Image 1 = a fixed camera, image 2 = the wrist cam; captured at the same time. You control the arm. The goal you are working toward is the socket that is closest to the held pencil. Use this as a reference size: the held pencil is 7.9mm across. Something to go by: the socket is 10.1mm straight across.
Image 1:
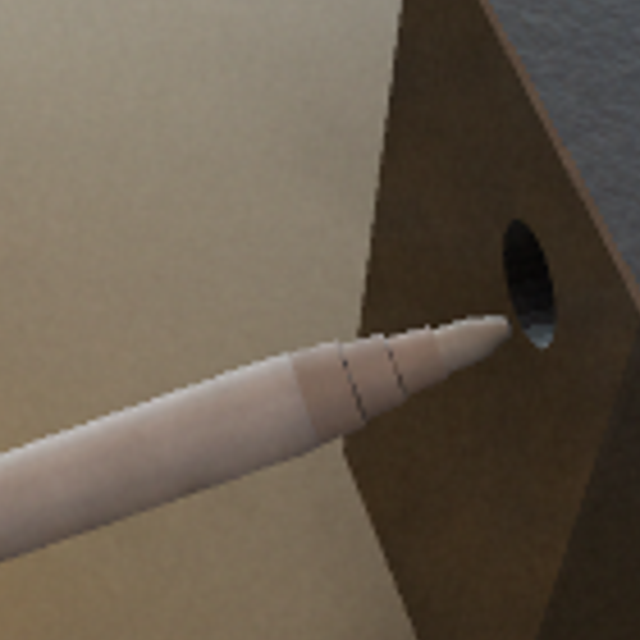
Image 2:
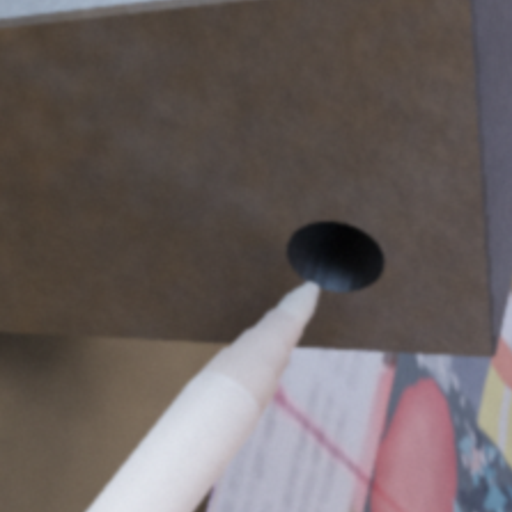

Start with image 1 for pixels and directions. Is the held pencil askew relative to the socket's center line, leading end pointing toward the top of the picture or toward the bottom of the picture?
up

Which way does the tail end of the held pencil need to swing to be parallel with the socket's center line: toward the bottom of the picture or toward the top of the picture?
up

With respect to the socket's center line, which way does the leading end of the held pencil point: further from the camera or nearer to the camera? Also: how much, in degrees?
nearer, 14.5 deg

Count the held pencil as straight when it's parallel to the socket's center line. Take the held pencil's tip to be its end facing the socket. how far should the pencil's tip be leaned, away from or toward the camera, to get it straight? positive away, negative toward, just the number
+14.5°

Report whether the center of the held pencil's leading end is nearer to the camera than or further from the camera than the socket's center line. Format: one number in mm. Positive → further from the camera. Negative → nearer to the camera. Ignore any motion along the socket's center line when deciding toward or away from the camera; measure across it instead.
+1

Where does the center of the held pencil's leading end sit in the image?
(511, 326)

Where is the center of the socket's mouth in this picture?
(528, 283)

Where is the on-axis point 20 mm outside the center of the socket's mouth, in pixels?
(282, 341)

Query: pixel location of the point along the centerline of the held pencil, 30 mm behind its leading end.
(147, 456)

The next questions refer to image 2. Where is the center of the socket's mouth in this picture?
(334, 257)

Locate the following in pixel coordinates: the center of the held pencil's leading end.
(314, 285)

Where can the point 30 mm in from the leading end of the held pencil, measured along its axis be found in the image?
(153, 494)

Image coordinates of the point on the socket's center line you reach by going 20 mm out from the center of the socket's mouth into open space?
(284, 408)

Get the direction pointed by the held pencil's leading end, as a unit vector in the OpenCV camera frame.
[0.58, -0.73, 0.36]

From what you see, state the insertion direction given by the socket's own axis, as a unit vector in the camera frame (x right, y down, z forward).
[0.35, -0.81, 0.46]

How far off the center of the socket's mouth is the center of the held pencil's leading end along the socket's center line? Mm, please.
2 mm

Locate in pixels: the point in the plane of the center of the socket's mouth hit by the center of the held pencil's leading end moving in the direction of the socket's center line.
(319, 272)

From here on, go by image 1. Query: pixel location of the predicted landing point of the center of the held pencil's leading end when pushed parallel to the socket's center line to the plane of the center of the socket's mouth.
(535, 320)

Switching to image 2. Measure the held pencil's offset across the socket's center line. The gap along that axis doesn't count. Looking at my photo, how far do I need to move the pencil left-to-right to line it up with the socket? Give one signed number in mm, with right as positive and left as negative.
+1 mm

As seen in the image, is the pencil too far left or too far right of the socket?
Too far left
